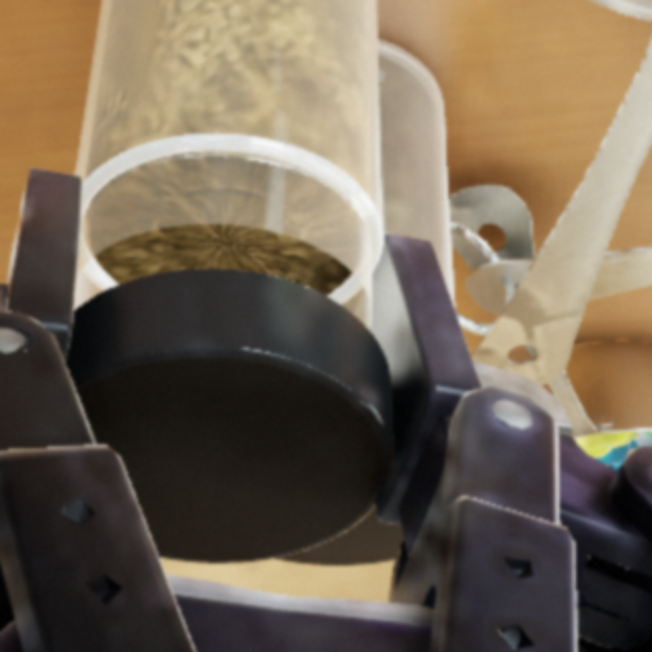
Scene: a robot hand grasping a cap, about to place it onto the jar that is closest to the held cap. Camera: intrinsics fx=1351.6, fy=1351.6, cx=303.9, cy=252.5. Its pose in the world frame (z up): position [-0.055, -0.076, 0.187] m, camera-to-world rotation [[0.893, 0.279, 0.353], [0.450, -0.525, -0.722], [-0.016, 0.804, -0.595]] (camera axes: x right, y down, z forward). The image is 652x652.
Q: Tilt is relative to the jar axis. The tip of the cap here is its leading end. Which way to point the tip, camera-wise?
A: Toward the camera.

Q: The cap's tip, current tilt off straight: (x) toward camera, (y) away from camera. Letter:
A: y

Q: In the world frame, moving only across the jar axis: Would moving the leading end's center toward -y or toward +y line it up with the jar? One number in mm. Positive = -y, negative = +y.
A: -1.9

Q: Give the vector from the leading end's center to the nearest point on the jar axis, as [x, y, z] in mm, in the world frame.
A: [-0.8, 1.9, 0.0]

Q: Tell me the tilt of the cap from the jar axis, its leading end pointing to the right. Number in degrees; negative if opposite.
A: -1

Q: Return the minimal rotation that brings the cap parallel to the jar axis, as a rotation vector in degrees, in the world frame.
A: [8, 3, 0]

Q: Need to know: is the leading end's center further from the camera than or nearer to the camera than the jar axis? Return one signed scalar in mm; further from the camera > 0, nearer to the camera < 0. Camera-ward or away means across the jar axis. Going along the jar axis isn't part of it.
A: +2.0

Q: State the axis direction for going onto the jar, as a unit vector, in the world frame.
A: [0.00, 0.00, -1.00]
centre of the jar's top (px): [224, 250]
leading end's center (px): [216, 387]
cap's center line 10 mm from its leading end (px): [213, 450]
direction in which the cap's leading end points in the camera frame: [0.00, -0.71, 0.70]
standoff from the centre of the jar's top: 20.3 mm
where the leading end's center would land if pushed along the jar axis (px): [224, 259]
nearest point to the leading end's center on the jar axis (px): [216, 379]
